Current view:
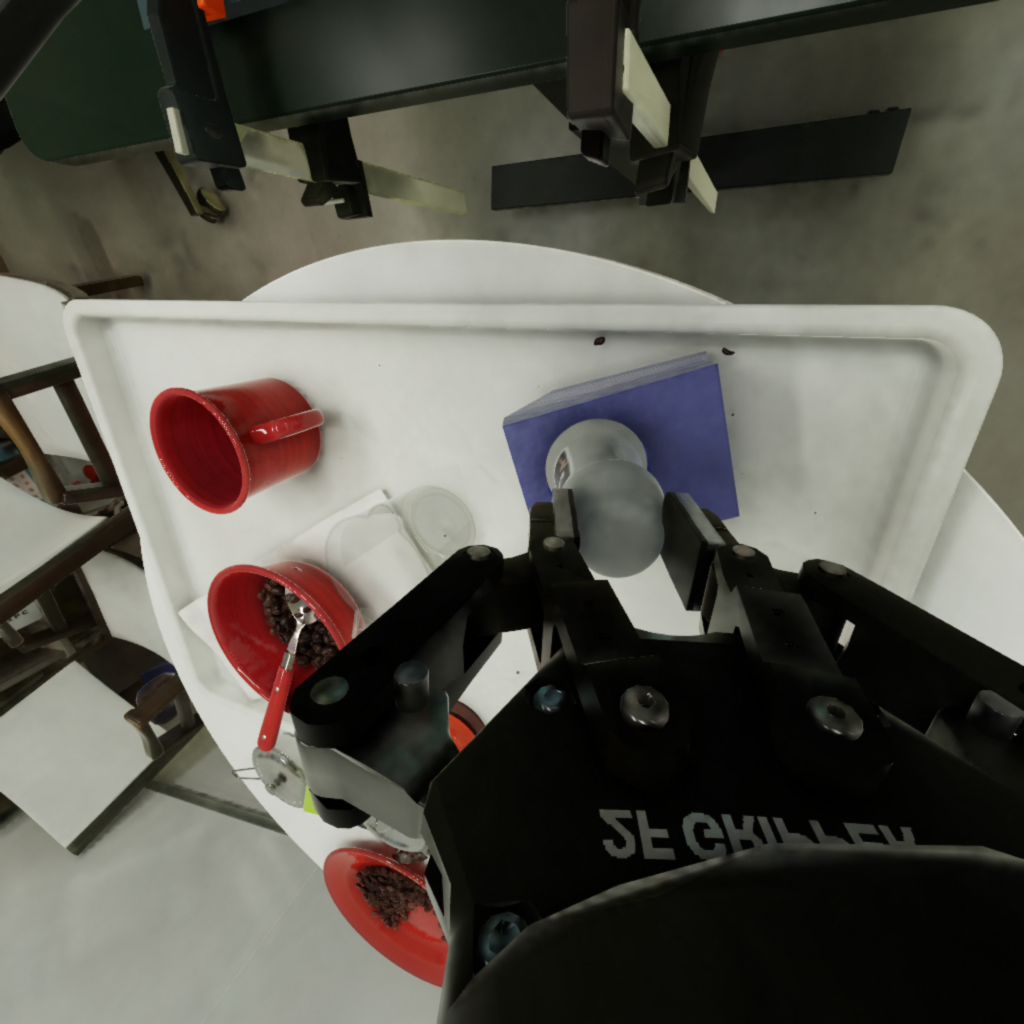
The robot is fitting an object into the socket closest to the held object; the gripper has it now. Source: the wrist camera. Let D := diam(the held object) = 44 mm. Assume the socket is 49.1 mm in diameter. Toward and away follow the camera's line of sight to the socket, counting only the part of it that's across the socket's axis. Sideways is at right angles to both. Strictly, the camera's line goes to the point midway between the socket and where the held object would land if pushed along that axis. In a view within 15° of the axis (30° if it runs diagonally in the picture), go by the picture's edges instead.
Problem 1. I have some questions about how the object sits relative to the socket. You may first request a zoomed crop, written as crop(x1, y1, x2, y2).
crop(440, 330, 710, 600)
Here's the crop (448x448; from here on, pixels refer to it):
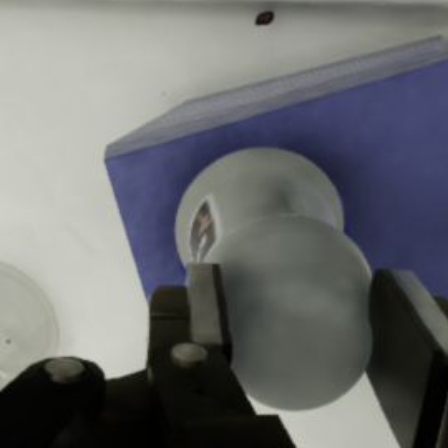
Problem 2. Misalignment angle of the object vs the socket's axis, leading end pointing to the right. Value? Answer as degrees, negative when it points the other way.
+3
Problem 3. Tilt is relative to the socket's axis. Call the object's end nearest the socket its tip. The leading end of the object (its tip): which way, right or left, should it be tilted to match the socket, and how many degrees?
Left, 3°
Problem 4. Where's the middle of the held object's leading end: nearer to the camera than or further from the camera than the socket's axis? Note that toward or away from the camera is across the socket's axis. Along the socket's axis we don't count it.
nearer
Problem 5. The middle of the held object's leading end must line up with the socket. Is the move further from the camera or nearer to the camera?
further
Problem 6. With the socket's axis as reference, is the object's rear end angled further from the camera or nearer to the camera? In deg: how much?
further, 3 deg
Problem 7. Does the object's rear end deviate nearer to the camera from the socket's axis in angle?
no
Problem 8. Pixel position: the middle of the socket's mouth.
(262, 240)
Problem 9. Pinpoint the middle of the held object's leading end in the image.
(257, 227)
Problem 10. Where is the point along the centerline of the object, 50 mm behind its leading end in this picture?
(284, 308)
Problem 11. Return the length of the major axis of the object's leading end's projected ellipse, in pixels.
168 px
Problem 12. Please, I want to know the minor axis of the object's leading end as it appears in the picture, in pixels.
153 px
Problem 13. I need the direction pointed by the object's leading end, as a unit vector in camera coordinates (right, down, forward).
[0.04, -0.43, 0.90]
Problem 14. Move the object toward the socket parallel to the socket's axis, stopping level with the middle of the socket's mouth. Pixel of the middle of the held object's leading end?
(252, 216)
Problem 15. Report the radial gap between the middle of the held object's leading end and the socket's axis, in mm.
7.5 mm
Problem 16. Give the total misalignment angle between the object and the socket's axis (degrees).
4 deg
